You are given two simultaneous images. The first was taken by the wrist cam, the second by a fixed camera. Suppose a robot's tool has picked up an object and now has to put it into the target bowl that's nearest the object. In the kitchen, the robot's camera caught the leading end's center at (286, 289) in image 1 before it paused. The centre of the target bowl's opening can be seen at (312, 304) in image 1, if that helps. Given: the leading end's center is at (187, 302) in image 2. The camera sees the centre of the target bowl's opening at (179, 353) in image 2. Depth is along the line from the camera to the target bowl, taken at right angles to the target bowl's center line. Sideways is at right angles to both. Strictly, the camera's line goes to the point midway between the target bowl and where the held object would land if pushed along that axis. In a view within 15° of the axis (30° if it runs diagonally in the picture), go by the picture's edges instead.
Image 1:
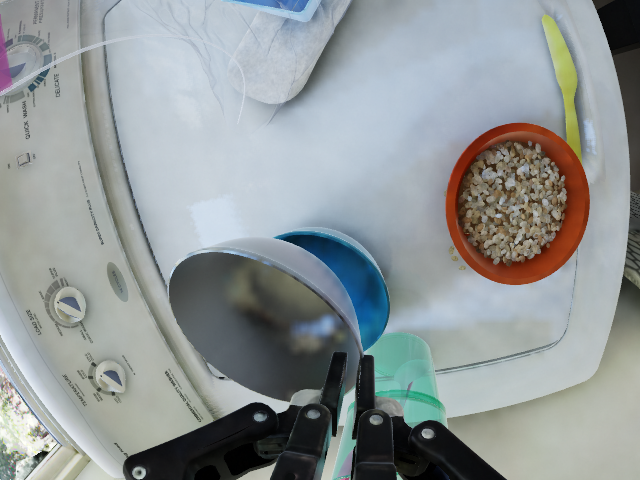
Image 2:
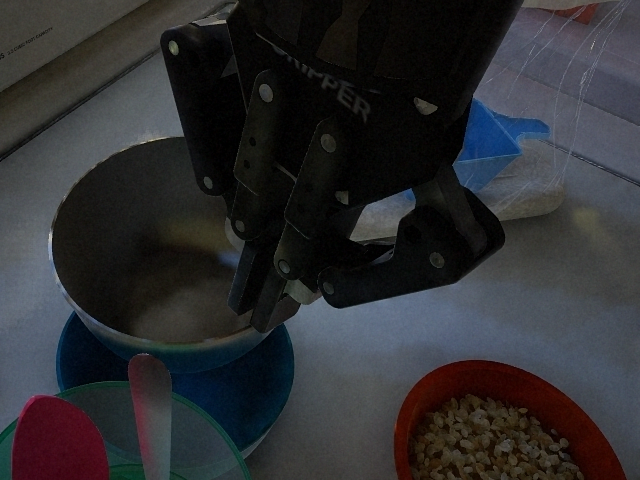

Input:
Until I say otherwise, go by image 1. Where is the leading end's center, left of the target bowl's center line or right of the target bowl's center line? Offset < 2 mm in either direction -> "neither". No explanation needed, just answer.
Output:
left

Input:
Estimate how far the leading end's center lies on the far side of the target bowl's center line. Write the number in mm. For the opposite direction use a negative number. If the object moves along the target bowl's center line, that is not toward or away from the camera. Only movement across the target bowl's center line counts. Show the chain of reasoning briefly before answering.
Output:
Image 1: leading end at (286, 289), target bowl at (312, 304)
Image 2: leading end at (187, 302), target bowl at (179, 353)
Let g be the gap along the axis, d the offset away from image 1's camera, and s the offset to the right in image 1
s ≈ -20.1 mm
In image 1 it looks -1.8 mm out along the axis: 0.57 g + 0.82 d + 0.07 s = -1.8
In image 2 it looks 24.1 mm out along the axis: 0.57 g - 0.26 d - 0.78 s = 24.1
Solving: g = 11.1 mm, d = -8.2 mm
=> -8.2

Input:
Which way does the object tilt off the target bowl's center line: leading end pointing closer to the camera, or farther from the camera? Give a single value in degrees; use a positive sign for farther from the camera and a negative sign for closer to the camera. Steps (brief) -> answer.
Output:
If it were straight, the object would be seen about 35° from end-on
It's seen about 44° from end-on
Its rear end leans 44 - 35 = 9° farther from the camera, so its leading end points closer to the camera
=> -9
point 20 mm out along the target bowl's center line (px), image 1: (304, 320)
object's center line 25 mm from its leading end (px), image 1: (271, 313)
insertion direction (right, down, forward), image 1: [0.22, -0.32, 0.92]
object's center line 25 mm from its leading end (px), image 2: (182, 269)
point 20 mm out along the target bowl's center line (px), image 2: (181, 327)
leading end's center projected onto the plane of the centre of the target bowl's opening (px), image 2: (186, 316)
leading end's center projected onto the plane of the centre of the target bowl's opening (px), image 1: (291, 282)
